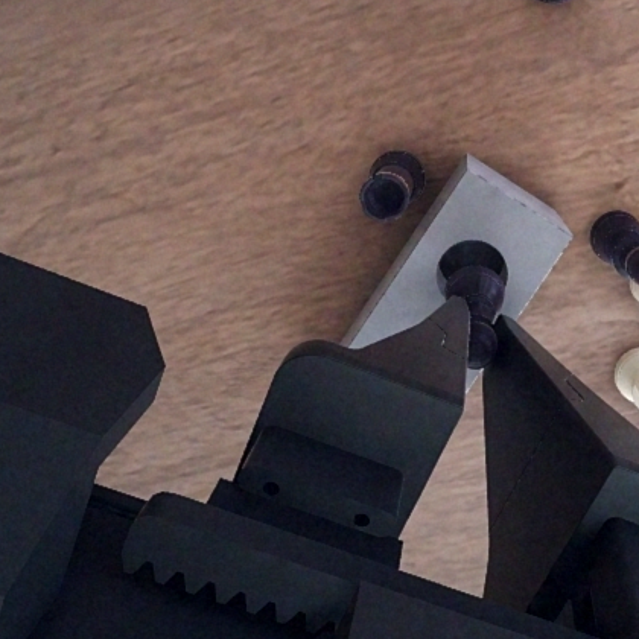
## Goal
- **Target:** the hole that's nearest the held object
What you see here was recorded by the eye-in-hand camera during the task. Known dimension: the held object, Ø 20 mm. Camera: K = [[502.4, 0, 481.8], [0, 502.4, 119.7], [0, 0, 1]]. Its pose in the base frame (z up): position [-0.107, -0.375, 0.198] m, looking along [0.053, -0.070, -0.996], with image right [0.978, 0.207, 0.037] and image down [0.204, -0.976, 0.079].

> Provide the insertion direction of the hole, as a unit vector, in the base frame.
[0.00, 0.00, -1.00]

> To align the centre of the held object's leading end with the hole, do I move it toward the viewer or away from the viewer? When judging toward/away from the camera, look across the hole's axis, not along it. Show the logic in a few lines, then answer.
Leading end at (474, 292), hole at (472, 274)
Gap along the axis ≈ 3.6 mm
Pushed straight in, it lands at (474, 288)
Its miss has a component of 13.3 px away from the viewer
Scale that way ≈ 2.89 px/mm
Offset = 13.3 / 2.89 = 4.6 mm
Final answer: toward

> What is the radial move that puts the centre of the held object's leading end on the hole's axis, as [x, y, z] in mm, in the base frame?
[-1.7, 4.3, 0.0]

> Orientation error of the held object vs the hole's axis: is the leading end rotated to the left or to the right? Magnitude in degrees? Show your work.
Leading end at (474, 292)
30 mm back along its center line: (475, 356)
If it were straight, that would be at (477, 339)
The difference has a component of 2.4 px to the left
At about 3.71 px/mm, that's 2.4 / 3.71 = 0.6 mm
Its back end leans asin(0.6 / 30) = 1° that way, so its leading end points to the right
Final answer: right, 1°

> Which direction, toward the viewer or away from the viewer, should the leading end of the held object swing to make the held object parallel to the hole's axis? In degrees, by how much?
away, 9°

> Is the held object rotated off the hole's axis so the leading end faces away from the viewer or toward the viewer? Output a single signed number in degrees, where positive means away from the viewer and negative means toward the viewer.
-9

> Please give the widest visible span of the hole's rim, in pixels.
72 px

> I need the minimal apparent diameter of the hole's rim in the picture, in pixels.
69 px

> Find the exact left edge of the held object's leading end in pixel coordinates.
(444, 294)

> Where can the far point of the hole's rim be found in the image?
(473, 309)

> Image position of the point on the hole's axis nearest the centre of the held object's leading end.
(472, 279)
